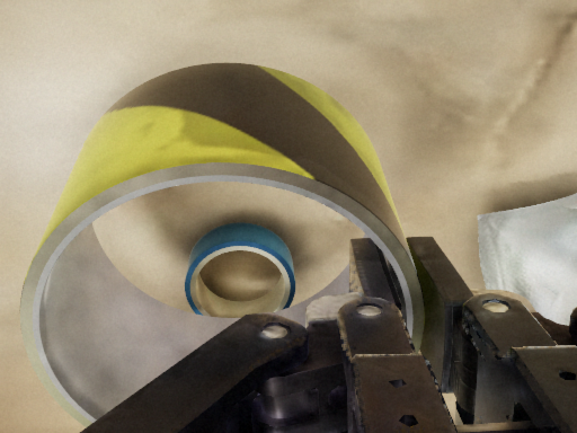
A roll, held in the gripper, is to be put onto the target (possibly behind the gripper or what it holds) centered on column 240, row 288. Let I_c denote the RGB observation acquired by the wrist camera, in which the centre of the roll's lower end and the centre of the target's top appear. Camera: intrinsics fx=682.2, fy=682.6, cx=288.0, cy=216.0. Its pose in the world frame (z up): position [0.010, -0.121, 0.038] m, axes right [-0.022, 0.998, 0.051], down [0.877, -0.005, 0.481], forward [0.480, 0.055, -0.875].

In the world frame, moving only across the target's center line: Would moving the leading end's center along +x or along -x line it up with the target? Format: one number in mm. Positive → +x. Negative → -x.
31.3
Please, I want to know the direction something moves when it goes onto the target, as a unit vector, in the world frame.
[0.00, 0.00, -1.00]
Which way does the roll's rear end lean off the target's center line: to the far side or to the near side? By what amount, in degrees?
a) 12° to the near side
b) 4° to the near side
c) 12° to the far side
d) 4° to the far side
d
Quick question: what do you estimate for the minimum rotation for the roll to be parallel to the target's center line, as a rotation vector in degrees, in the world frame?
[0, -4, 0]
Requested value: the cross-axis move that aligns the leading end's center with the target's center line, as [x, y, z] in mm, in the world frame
[31.3, 2.1, 0.0]
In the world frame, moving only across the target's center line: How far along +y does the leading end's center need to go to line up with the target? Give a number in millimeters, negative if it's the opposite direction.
2.1
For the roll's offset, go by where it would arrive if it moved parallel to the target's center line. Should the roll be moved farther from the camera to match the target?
Yes
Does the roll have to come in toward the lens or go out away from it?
out
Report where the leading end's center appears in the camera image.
(231, 210)
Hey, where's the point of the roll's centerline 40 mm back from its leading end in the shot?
(227, 302)
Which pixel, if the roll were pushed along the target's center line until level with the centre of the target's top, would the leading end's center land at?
(231, 198)
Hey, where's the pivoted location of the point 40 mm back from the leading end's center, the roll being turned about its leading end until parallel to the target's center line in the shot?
(227, 293)
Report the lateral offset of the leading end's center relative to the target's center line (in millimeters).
31.4 mm
